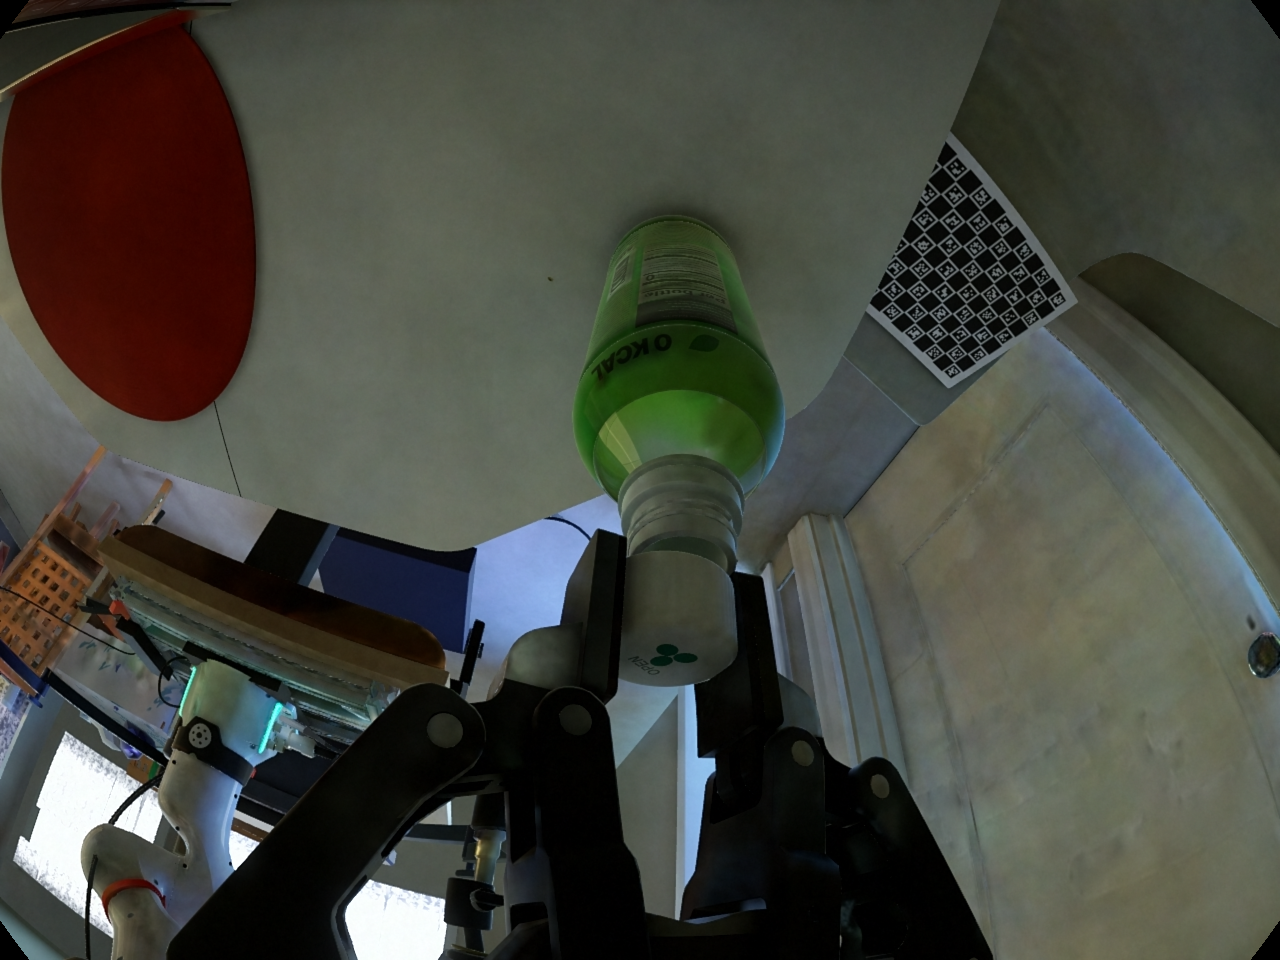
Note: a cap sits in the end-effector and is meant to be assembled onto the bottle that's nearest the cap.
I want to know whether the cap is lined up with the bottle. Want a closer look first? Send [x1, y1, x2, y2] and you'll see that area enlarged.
[530, 460, 770, 700]
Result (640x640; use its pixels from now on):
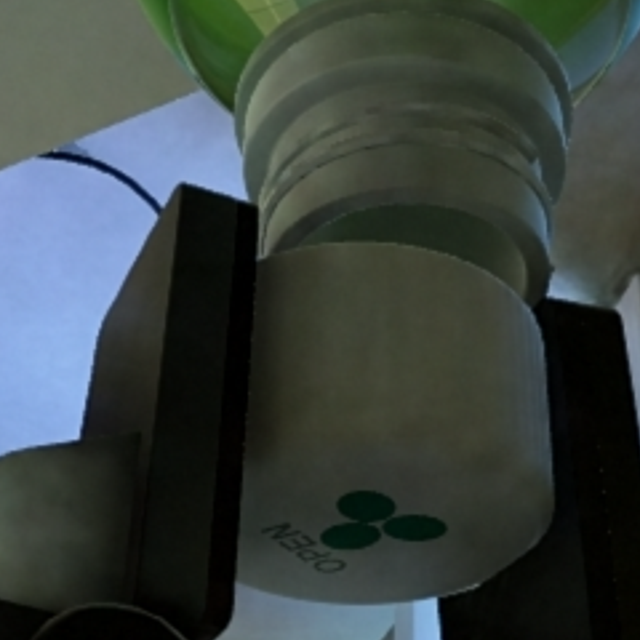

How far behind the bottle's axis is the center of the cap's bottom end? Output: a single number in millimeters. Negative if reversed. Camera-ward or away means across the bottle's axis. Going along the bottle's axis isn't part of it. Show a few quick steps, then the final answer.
Leading end at (360, 347), bottle at (407, 286)
Gap along the axis ≈ 6.7 mm
Pushed straight on, it lands at (361, 285)
Its miss has a component of 2.1 px toward the viewer
Scale that way ≈ 7.42 px/mm
Offset = 2.1 / 7.42 = 0.3 mm
Final answer: -0.3

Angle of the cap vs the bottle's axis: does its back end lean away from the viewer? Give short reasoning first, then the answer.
Leading end at (360, 347)
10 mm back along its center line: (359, 450)
If it were straight, that would be at (359, 447)
The difference has a component of 3.3 px away from the viewer
At about 6.9 px/mm, that's 3.3 / 6.9 = 0.5 mm
Its back end leans asin(0.5 / 10) = 3° that way, so its leading end points toward the viewer
Final answer: Yes

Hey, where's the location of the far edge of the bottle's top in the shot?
(405, 372)

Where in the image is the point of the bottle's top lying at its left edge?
(261, 287)

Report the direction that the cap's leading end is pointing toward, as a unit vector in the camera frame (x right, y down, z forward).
[0.04, -0.69, 0.72]

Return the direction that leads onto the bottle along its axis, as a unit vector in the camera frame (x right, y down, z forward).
[0.04, -0.66, 0.75]
